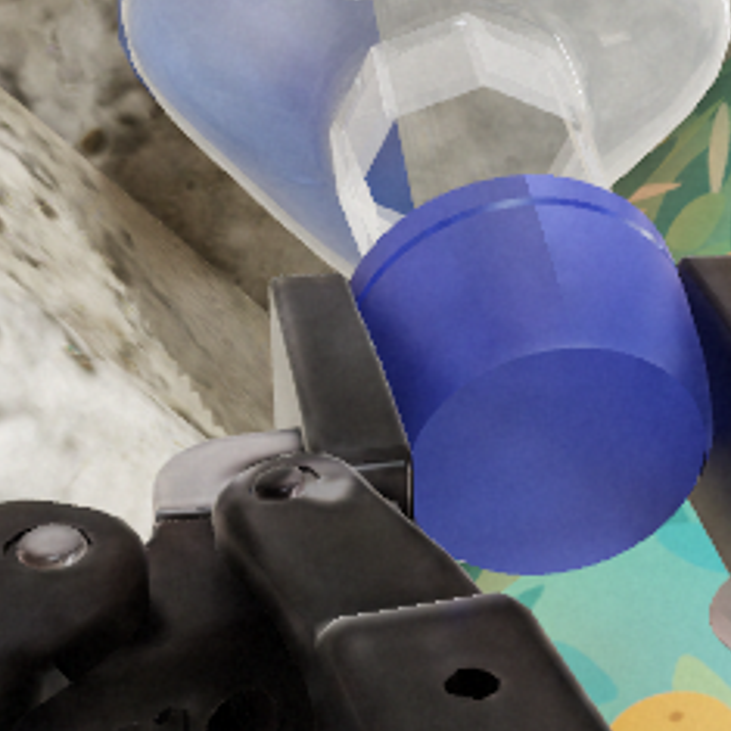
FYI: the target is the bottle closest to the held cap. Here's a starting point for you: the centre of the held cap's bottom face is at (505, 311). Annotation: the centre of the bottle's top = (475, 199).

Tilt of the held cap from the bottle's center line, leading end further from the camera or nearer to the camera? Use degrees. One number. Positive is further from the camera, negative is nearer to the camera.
-10
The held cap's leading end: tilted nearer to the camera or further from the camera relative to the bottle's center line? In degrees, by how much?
nearer, 10 deg
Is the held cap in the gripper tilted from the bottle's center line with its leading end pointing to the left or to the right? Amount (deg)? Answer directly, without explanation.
left, 1 deg
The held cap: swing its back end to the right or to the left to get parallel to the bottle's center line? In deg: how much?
left, 1 deg
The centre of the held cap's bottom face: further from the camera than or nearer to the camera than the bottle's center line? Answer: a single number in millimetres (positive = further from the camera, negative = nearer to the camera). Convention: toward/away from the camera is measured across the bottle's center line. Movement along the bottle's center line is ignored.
+8.6
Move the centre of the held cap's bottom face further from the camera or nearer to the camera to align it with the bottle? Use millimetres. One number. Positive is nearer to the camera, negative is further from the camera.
+8.6
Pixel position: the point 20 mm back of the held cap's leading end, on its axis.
(552, 453)
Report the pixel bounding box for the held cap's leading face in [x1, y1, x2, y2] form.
[336, 168, 674, 441]
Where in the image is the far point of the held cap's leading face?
(540, 434)
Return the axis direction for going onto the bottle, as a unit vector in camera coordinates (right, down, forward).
[0.02, -0.39, 0.92]
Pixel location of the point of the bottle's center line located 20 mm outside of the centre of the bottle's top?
(504, 296)
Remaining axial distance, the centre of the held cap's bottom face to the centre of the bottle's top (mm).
7.0 mm
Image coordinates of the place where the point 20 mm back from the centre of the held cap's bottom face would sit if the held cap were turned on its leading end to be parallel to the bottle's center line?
(537, 423)
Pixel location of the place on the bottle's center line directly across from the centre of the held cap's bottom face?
(485, 231)
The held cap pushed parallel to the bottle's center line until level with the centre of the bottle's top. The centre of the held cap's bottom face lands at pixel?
(495, 277)
